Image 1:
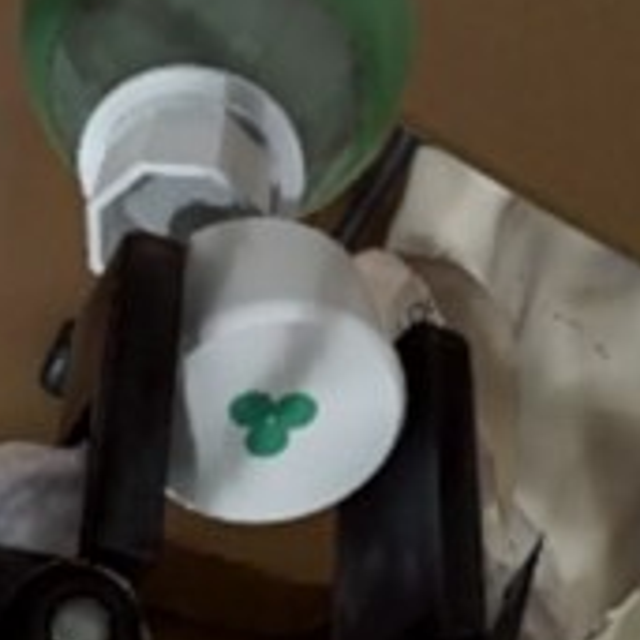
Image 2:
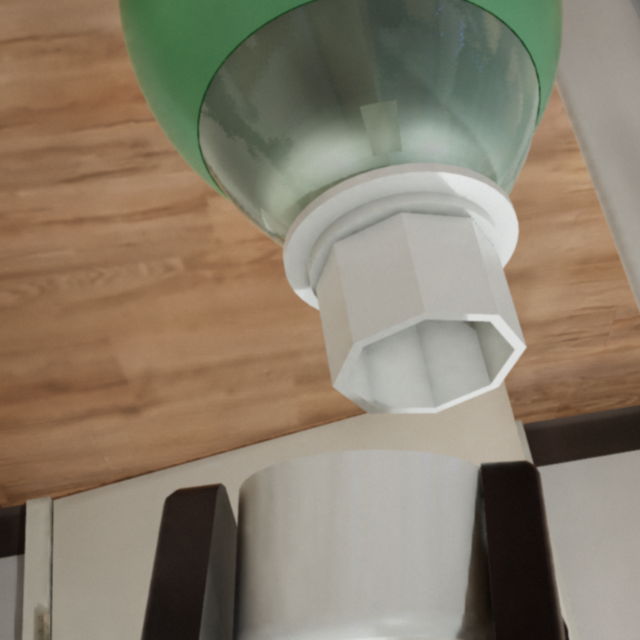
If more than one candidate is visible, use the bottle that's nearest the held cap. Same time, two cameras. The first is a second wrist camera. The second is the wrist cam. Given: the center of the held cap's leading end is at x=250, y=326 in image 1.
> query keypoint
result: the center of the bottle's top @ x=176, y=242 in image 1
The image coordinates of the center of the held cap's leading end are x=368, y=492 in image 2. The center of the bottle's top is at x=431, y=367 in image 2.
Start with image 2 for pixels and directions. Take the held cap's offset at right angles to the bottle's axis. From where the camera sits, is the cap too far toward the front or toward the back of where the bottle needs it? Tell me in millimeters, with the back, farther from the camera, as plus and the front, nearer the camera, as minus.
+2 mm
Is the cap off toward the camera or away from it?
away
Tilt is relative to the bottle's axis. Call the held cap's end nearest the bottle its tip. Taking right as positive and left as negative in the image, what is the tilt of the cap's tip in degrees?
8.7°
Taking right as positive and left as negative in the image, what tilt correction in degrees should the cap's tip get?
-8.7°
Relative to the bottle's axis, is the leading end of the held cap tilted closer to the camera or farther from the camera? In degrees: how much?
closer, 6.8 degrees
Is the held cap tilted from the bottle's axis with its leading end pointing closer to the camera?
yes
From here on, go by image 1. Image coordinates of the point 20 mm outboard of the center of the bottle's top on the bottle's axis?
x=158, y=337
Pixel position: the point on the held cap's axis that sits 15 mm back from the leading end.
x=268, y=403
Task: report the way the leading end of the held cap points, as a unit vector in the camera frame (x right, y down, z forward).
[-0.16, -0.52, 0.84]
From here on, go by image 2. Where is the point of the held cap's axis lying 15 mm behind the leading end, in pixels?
x=370, y=621
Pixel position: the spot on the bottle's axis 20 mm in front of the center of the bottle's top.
x=463, y=514
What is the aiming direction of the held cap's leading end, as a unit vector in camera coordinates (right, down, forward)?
[-0.06, -0.89, 0.45]
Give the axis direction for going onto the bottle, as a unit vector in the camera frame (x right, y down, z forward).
[-0.21, -0.81, 0.54]
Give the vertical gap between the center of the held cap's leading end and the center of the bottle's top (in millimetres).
14 mm
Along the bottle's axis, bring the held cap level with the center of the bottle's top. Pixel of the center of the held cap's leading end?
x=351, y=391
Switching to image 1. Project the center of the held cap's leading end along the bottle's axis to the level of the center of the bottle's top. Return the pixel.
x=255, y=261
